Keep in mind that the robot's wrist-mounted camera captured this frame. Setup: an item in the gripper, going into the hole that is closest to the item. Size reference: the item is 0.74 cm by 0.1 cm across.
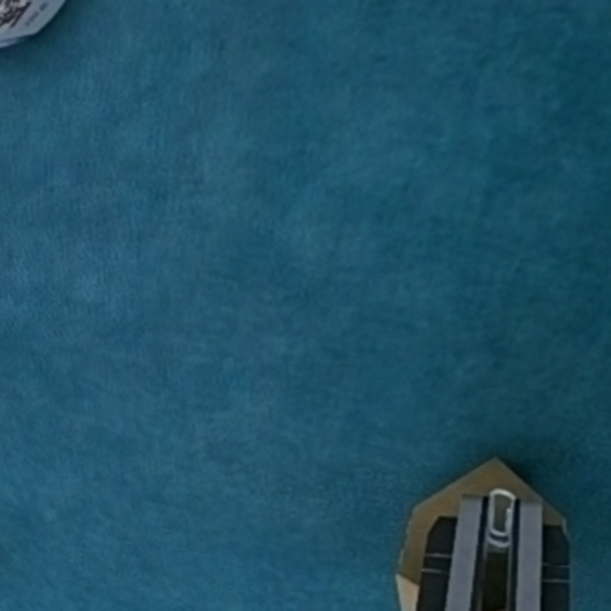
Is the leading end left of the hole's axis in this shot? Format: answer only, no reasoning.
no
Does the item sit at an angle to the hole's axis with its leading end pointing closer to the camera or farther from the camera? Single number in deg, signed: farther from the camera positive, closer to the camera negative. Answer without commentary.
16
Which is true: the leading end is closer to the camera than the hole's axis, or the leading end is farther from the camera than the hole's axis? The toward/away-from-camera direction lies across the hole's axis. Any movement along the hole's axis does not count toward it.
closer
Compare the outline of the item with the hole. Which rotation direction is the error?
Clockwise
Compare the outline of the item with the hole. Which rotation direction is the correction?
Counterclockwise
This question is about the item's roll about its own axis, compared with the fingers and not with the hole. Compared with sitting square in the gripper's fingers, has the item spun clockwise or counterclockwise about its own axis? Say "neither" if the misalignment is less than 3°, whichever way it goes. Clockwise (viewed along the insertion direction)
clockwise
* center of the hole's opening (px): (484, 544)
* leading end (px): (498, 545)
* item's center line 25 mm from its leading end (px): (501, 497)
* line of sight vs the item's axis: 27°
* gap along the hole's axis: 5.5 mm
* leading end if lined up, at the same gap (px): (484, 531)
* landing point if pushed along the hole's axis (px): (497, 558)
